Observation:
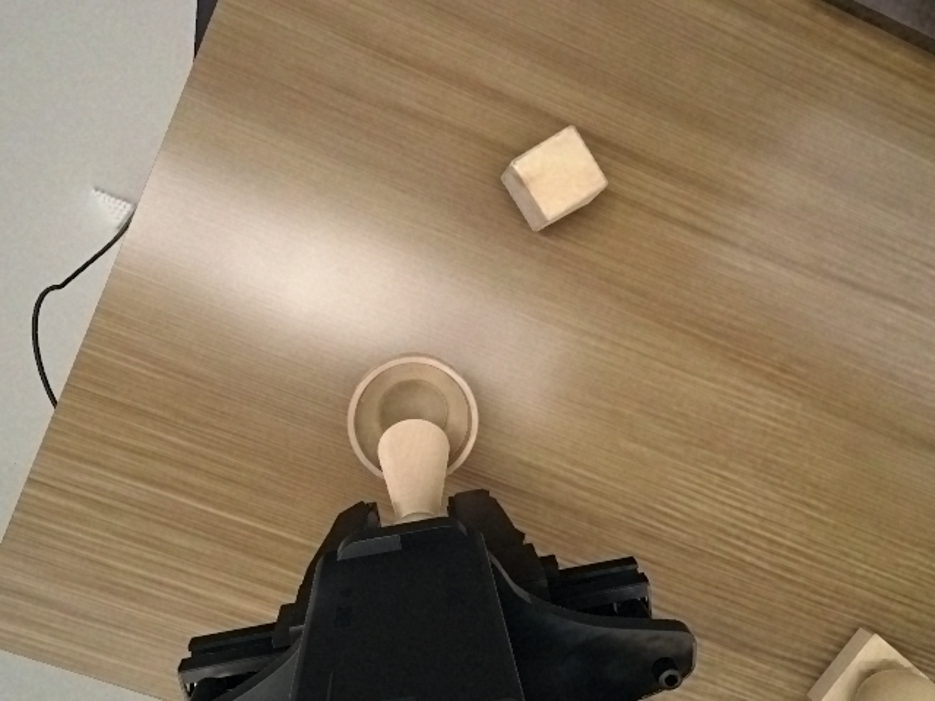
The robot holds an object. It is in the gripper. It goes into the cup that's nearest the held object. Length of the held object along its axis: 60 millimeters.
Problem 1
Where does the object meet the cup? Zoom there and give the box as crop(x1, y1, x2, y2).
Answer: crop(250, 290, 560, 600)
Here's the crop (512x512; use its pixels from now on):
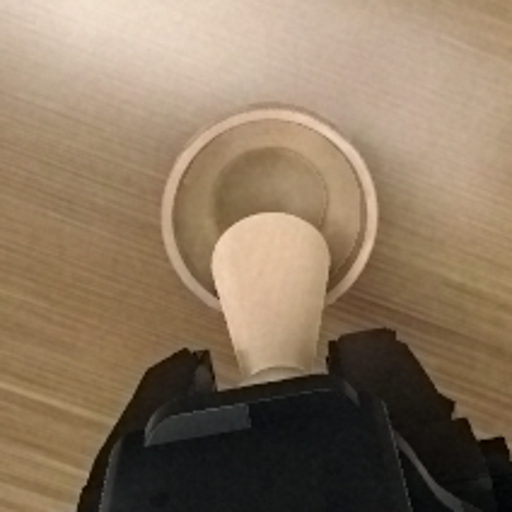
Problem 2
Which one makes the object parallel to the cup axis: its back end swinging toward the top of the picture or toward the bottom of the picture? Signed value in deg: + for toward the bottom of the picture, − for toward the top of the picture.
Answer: -23
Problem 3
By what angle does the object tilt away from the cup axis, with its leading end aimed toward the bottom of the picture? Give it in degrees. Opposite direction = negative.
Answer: -23
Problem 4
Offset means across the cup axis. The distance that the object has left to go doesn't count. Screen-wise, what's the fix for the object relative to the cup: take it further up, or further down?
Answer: Take it further up on the screen.
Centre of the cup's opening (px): [270, 216]
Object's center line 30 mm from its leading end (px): [276, 353]
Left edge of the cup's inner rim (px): [172, 217]
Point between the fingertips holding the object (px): [278, 396]
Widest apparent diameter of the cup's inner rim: 195 px
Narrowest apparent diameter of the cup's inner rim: 191 px
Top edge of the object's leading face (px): [271, 211]
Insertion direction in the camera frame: [-0.10, -0.03, 0.99]
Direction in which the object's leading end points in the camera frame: [-0.11, -0.41, 0.90]
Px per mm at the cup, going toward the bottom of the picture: 4.5
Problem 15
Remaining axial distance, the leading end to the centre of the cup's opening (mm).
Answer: Hard to tell when looking along the axis: probably 0 to 15 mm. A look from the side would help.
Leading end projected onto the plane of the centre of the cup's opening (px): [270, 256]
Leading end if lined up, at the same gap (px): [270, 220]
